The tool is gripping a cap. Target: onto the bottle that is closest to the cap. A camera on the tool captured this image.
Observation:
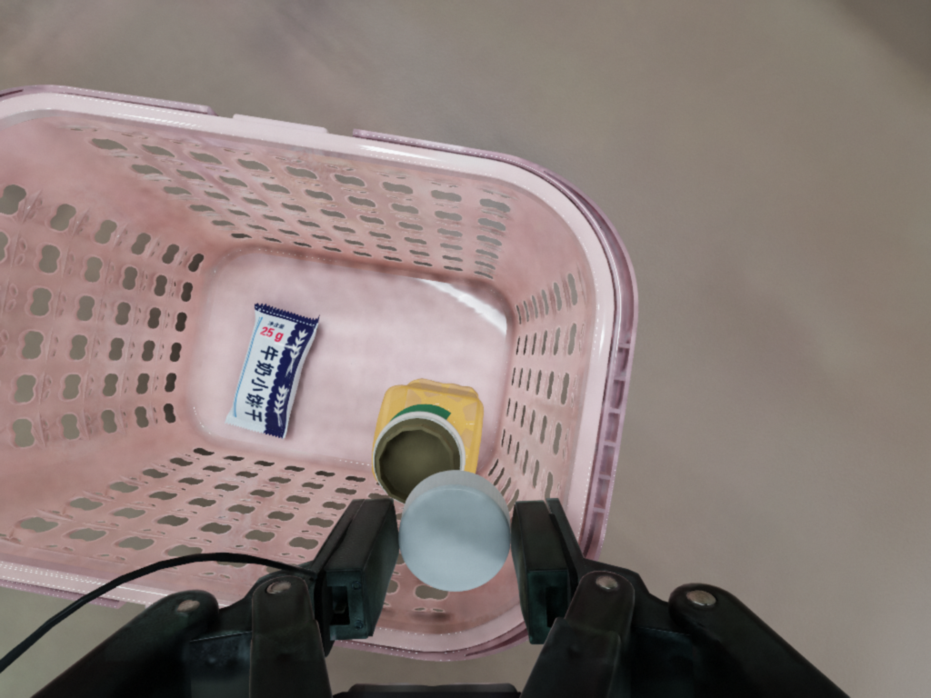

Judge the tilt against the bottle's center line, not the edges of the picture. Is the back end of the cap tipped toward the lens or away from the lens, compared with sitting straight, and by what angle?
Away from the lens, 8°
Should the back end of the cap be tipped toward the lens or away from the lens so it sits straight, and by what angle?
Toward the lens, 8°
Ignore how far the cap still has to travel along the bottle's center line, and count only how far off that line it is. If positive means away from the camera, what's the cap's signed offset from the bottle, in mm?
+8.5 mm
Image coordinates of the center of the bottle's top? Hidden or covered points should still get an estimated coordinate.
(415, 465)
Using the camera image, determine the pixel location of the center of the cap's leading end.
(455, 521)
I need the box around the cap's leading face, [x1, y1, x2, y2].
[401, 469, 509, 572]
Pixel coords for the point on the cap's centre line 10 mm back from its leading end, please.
(454, 536)
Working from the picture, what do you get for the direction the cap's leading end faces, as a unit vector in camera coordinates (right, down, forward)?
[0.02, -0.12, 0.99]
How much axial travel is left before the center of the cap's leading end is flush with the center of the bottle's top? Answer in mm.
Unclear from nearly end-on: roughly 8 to 29 mm. A side view would settle it.
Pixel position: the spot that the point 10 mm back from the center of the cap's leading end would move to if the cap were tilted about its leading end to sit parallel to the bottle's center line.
(454, 531)
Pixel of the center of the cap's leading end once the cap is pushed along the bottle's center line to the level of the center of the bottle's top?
(457, 499)
